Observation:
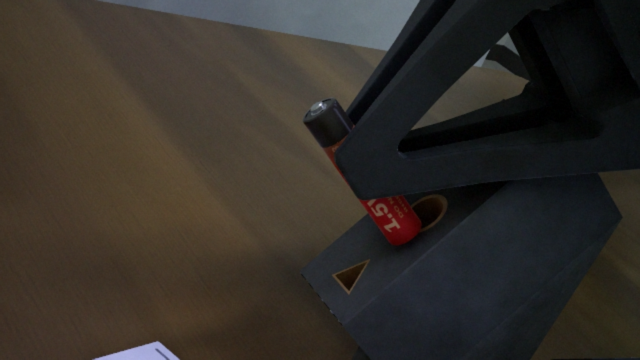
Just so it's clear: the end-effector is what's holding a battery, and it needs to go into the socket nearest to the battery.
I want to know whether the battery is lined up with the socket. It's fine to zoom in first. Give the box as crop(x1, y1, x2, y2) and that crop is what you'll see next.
crop(350, 150, 480, 280)
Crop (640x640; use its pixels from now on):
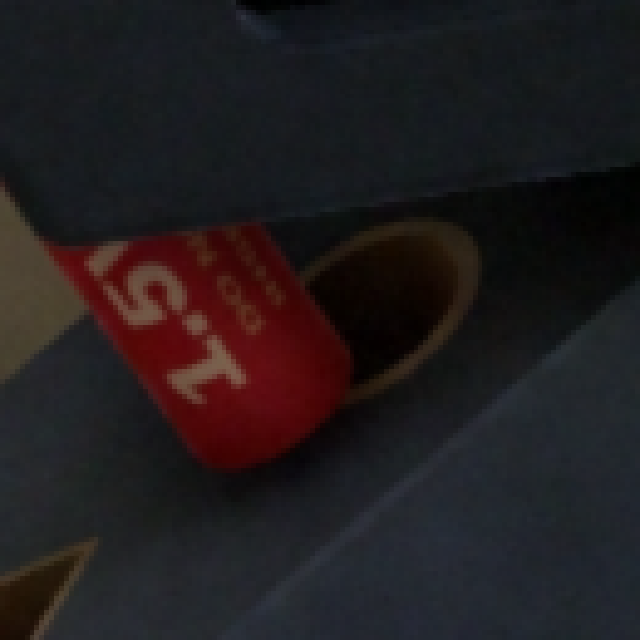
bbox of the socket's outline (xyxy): [268, 235, 459, 394]
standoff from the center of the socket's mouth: 0.6 mm
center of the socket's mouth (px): (362, 313)
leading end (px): (277, 411)
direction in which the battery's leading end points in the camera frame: [0.55, 0.75, 0.37]
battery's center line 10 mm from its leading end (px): (182, 277)
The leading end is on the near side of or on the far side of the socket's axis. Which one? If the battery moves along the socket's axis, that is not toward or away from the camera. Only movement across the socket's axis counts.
near side
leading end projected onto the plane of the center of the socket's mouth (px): (282, 418)
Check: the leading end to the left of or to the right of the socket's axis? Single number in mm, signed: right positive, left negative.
-7.0
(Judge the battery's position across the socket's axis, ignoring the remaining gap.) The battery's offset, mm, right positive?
-7.0 mm
